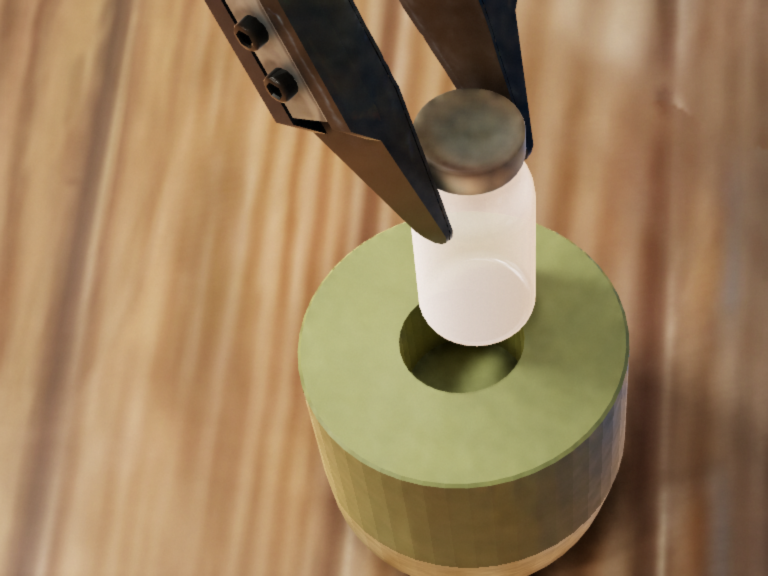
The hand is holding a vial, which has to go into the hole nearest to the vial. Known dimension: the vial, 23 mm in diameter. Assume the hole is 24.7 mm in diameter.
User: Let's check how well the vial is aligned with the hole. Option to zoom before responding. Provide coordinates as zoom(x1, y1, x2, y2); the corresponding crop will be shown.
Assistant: zoom(270, 140, 650, 520)
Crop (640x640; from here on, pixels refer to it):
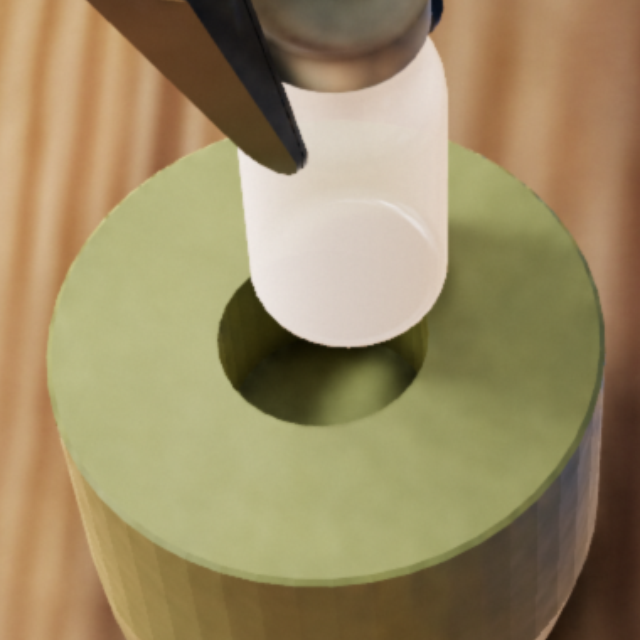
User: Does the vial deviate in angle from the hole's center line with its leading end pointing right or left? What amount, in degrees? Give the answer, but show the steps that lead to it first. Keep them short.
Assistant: Leading end at (348, 271)
30 mm back along its center line: (340, 113)
If it were straight, that would be at (334, 112)
The difference has a component of 5.8 px right
At about 9.23 px/mm, that's 5.8 / 9.23 = 0.6 mm
Its tail end leans asin(0.6 / 30) = 1° that way, so its leading end points left
=> left, 1°
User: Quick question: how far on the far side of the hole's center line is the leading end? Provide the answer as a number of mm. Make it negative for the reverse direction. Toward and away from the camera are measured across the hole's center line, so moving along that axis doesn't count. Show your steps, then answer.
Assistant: Leading end at (348, 271), hole at (322, 336)
Gap along the axis ≈ 2.8 mm
Pushed straight in, it lands at (350, 285)
Its miss has a component of 47.9 px away from the camera
Scale that way ≈ 6.99 px/mm
Offset = 47.9 / 6.99 = 6.9 mm
=> 6.9
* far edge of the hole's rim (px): (314, 250)
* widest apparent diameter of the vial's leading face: 194 px
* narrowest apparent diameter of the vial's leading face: 158 px
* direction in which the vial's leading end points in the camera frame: [0.08, 0.58, 0.81]
